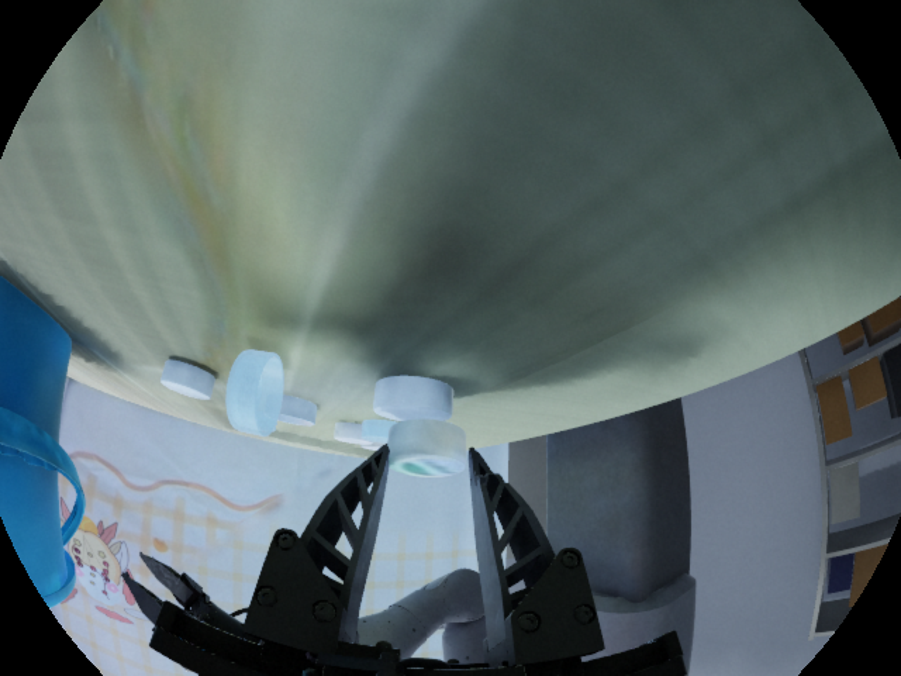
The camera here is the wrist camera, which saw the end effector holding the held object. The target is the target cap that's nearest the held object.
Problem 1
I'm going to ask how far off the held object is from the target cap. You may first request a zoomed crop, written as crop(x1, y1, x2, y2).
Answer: crop(350, 350, 530, 530)
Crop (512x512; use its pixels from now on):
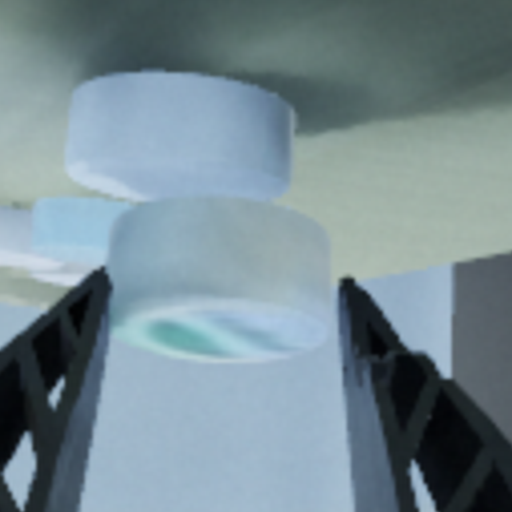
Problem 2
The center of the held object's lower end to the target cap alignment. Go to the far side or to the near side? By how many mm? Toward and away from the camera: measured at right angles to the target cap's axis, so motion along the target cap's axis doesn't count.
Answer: Can't tell exactly from this view: somewhere between 9 mm to the near side and 4 mm to the far side. A closer look or another angle would help.
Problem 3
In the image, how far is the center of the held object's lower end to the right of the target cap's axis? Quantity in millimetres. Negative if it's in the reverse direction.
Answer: 7
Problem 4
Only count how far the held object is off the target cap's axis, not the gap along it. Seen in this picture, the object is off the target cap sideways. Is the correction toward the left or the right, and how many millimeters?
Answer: Toward the left, 7 mm
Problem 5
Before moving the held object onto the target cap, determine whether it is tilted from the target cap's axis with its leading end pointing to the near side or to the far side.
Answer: Far side
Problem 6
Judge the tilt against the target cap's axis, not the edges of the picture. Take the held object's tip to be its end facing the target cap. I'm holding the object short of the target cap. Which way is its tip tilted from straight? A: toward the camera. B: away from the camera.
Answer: B
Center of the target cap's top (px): (177, 187)
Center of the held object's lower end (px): (220, 240)
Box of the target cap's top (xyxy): [65, 160, 288, 208]
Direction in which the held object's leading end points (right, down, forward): [0.02, -0.78, 0.63]
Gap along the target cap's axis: 8 mm
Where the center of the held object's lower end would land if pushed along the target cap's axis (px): (223, 190)
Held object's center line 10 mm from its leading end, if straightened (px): (216, 306)
